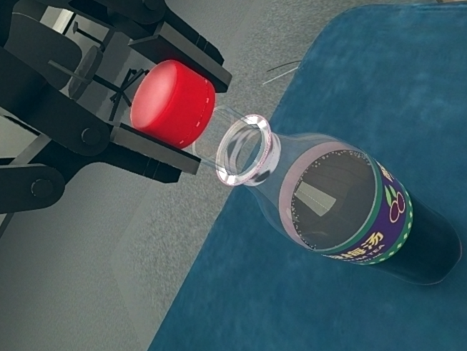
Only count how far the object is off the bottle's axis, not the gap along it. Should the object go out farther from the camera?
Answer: No

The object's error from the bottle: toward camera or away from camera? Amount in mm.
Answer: Away from camera, 6.8 mm.

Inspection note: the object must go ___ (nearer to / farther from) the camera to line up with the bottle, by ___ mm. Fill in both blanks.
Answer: Nearer to, 6.8 mm

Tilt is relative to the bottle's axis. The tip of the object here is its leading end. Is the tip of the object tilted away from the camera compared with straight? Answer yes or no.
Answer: yes

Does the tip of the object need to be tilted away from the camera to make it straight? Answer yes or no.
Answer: no

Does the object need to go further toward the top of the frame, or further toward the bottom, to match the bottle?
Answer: Further toward the bottom

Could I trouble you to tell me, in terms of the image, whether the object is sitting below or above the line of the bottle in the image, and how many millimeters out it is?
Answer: Above, 2.1 mm
